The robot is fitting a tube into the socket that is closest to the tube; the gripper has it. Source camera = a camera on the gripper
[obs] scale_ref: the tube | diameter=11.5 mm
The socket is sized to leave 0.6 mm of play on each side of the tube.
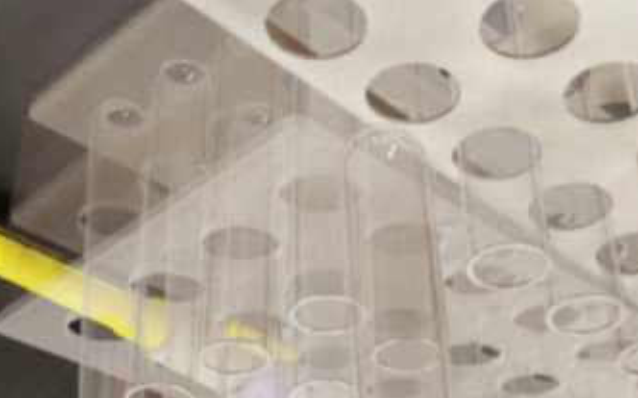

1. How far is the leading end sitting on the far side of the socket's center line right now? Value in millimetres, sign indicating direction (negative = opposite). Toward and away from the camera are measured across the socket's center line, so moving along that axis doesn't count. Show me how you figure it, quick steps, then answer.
Leading end at [379, 133], socket at [412, 94]
Gap along the axis ≈ 8.9 mm
Pushed straight in, it lands at [377, 80]
Its miss has a component of 15.7 px nearer to the camera
Scale that way ≈ 4.9 px/mm
Offset = 15.7 / 4.9 = 3.2 mm
Answer: -3.2
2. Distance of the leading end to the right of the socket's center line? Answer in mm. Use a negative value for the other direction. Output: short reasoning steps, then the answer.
Leading end at [379, 133], socket at [412, 94]
Gap along the axis ≈ 8.9 mm
Pushed straight in, it lands at [377, 80]
Its miss has a component of 35.0 px to the left
Scale that way ≈ 7.53 px/mm
Offset = 35.0 / 7.53 = 4.6 mm
Answer: -4.6
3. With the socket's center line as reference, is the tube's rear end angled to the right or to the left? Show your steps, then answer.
Leading end at [379, 133]
30 mm back along its center line: [398, 340]
If it were straight, that would be at [387, 340]
The difference has a component of 10.2 px to the right
At about 8.79 px/mm, that's 10.2 / 8.79 = 1.2 mm
Its rear end leans asin(1.2 / 30) = 2° that way, so its leading end points to the left
Answer: right
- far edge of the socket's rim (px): [413, 124]
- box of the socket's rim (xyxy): [365, 62, 460, 124]
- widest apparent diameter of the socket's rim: 96 px
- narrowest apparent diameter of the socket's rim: 61 px
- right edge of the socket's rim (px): [461, 92]
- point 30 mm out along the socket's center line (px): [424, 286]
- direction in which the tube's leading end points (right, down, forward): [-0.08, -0.81, 0.58]
